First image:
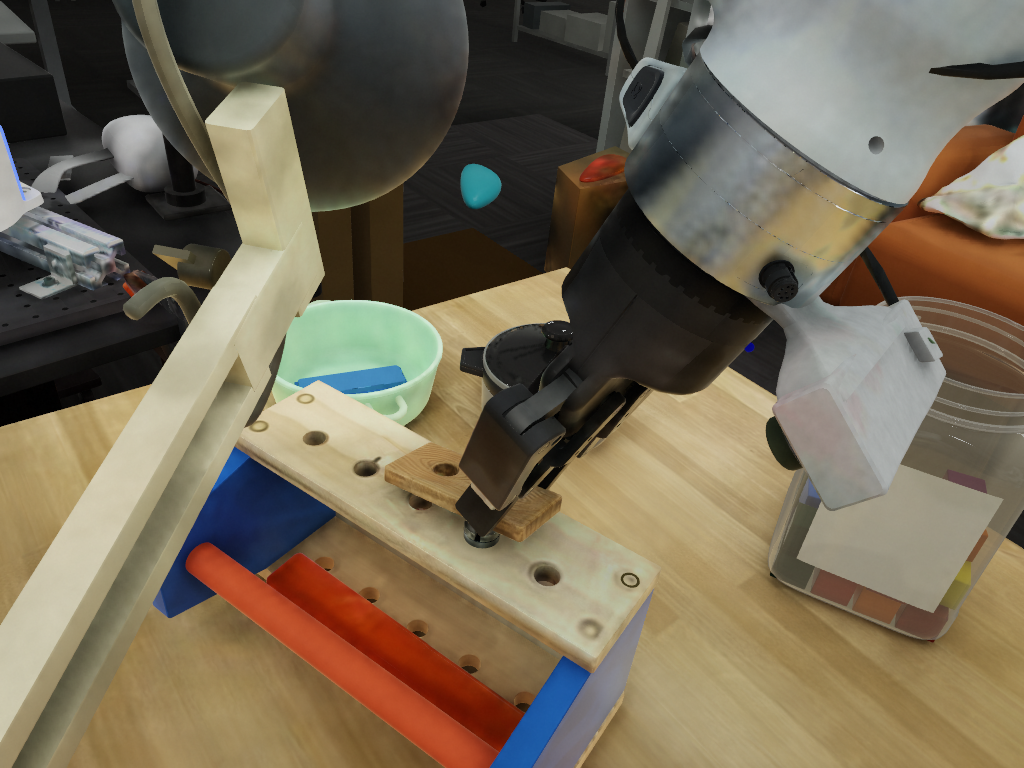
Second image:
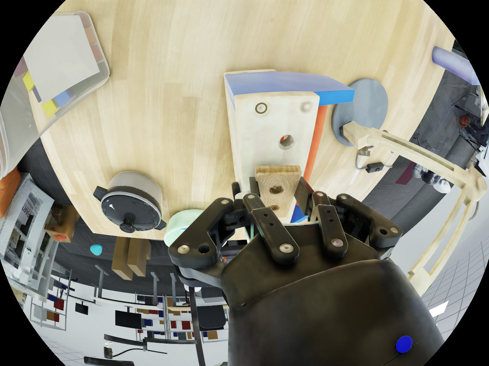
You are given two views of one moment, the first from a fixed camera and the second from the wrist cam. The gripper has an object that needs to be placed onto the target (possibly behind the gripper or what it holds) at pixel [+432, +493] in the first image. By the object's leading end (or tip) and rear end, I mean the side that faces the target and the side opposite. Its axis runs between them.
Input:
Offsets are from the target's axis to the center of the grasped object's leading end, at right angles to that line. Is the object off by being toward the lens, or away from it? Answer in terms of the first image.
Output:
Toward the lens, 11.1 mm.

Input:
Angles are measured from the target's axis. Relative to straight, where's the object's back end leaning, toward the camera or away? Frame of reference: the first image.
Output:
It's leaning away from the camera.

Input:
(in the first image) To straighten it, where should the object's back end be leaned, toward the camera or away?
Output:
It should be leaned toward the camera.

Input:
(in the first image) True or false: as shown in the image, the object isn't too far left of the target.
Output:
True

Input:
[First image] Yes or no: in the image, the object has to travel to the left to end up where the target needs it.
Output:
Yes
